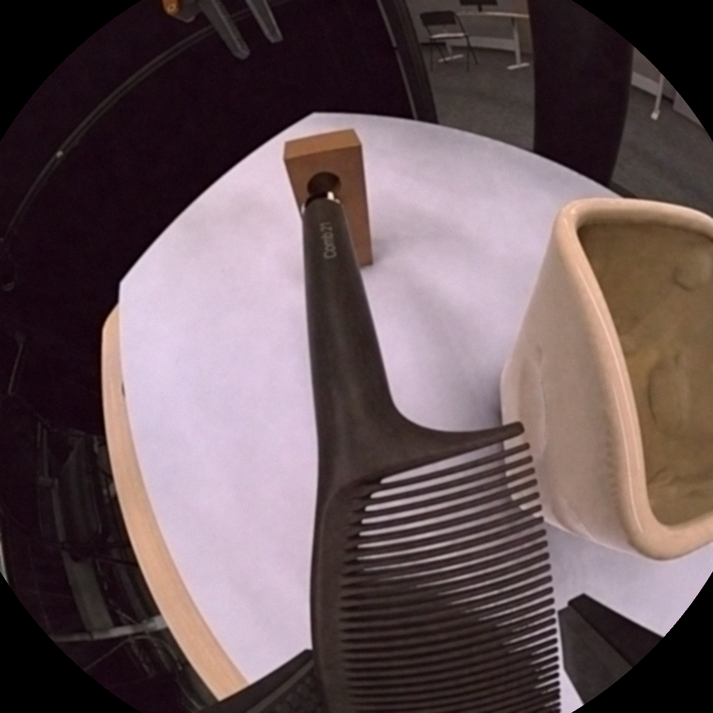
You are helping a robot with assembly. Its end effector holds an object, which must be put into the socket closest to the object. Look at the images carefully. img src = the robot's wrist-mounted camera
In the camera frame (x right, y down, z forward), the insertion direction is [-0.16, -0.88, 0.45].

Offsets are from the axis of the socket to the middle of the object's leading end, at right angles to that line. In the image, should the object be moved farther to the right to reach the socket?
Yes
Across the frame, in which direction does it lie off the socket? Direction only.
left
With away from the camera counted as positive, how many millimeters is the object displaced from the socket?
-7.2 mm
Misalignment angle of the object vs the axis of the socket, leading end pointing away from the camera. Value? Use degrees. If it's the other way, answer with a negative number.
5
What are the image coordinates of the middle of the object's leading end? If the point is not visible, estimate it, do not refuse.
[322, 207]
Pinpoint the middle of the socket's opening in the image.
[324, 186]
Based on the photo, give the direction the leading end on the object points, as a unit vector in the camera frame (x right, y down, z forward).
[-0.16, -0.84, 0.52]
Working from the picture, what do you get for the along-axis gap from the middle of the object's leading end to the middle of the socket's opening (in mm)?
33.6 mm
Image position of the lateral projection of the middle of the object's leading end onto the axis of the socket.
[329, 219]
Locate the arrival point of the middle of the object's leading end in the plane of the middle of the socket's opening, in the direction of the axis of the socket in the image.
[317, 176]
